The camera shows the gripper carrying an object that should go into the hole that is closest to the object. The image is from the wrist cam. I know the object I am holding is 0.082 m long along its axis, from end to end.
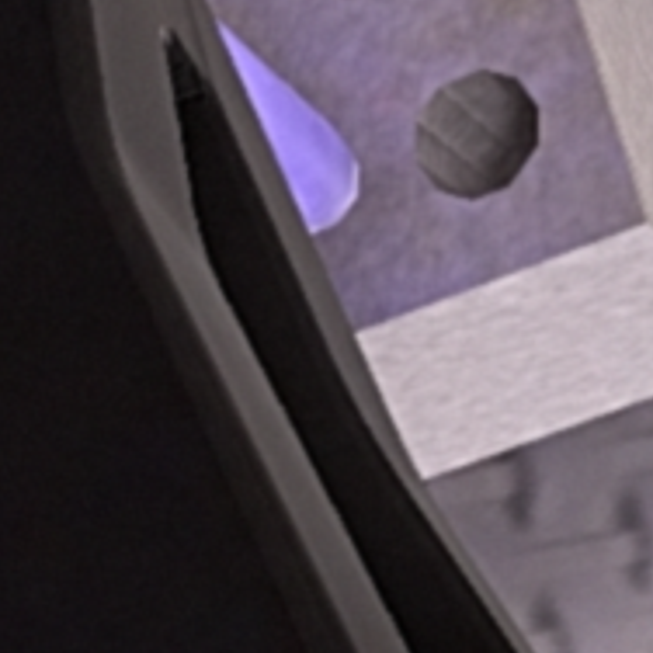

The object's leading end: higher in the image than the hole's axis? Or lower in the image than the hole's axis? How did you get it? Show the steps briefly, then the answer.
Leading end at (316, 190), hole at (477, 134)
Gap along the axis ≈ 4.8 mm
Pushed straight in, it lands at (344, 210)
Its miss has a component of 63.6 px toward the bottom of the picture
Scale that way ≈ 16.03 px/mm
Offset = 63.6 / 16.03 = 4.0 mm
Final answer: lower

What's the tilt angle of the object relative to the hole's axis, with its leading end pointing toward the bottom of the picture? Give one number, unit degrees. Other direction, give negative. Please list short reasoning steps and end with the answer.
Leading end at (316, 190)
10 mm back along its center line: (254, 129)
If it were straight, that would be at (253, 147)
The difference has a component of 18.9 px toward the top of the picture
At about 17.11 px/mm, that's 18.9 / 17.11 = 1.1 mm
Its tail end leans asin(1.1 / 10) = 6° that way, so its leading end points toward the bottom of the picture
Final answer: 6

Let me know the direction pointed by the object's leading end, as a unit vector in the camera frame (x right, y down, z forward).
[0.33, 0.42, 0.84]

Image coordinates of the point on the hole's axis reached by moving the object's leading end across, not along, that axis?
(451, 113)
